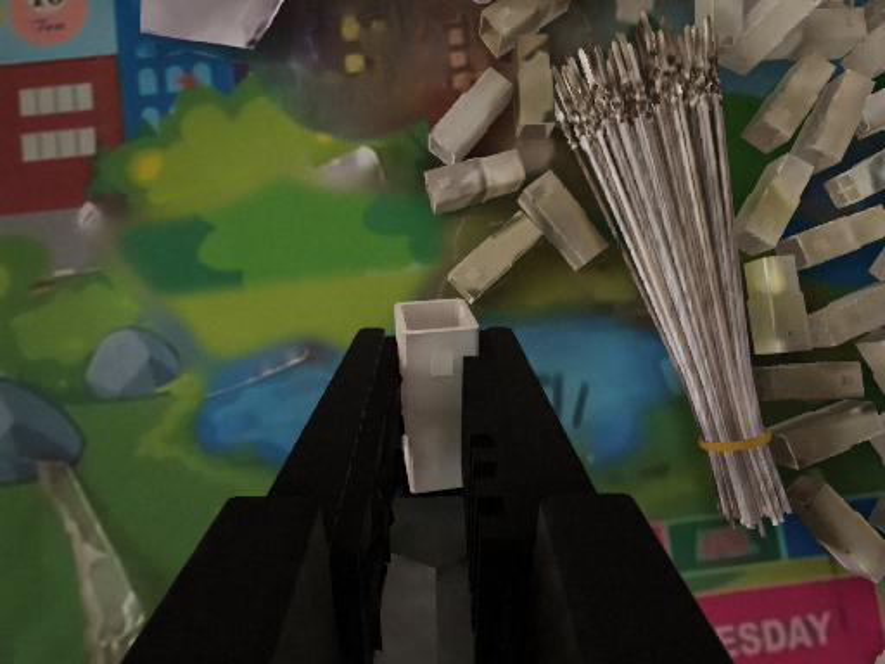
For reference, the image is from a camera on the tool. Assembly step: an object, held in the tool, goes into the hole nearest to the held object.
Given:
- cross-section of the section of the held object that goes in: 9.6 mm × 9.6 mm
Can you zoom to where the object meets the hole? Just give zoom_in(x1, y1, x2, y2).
zoom_in(290, 240, 620, 570)
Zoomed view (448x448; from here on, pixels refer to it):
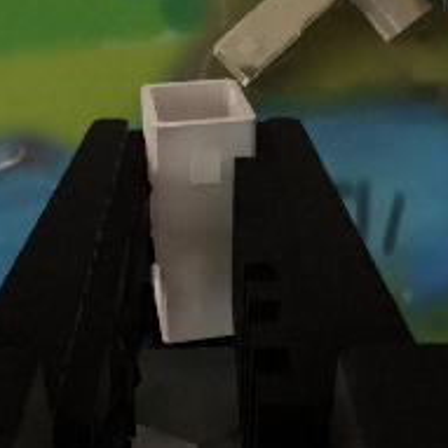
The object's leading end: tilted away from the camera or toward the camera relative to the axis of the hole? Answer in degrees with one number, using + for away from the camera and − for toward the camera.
17
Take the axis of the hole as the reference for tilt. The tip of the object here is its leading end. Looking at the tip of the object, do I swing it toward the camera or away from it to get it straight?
Toward
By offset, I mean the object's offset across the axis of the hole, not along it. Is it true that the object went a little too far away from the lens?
No
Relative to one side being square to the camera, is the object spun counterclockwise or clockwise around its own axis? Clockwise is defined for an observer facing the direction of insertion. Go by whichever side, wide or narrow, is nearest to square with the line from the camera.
Counterclockwise
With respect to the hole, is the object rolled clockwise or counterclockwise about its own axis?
Counterclockwise
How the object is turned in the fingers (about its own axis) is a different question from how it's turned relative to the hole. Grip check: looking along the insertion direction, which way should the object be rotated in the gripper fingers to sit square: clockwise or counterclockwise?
Clockwise
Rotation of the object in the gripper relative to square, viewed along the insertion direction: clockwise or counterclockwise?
Counterclockwise
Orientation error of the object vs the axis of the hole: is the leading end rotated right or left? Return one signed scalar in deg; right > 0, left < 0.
0
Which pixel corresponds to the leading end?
[197, 309]
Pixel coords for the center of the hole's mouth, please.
[194, 321]
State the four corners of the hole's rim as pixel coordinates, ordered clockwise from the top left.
[146, 300], [242, 298], [251, 346], [139, 349]
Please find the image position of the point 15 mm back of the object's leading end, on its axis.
[196, 198]
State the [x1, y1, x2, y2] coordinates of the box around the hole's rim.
[139, 298, 251, 349]
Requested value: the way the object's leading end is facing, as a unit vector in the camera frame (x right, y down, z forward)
[0.00, 0.89, 0.45]
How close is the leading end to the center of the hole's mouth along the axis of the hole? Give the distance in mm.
3 mm
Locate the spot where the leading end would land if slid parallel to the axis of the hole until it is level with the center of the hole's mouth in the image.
[197, 330]
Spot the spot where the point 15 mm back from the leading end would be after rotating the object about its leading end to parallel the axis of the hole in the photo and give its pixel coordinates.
[195, 181]
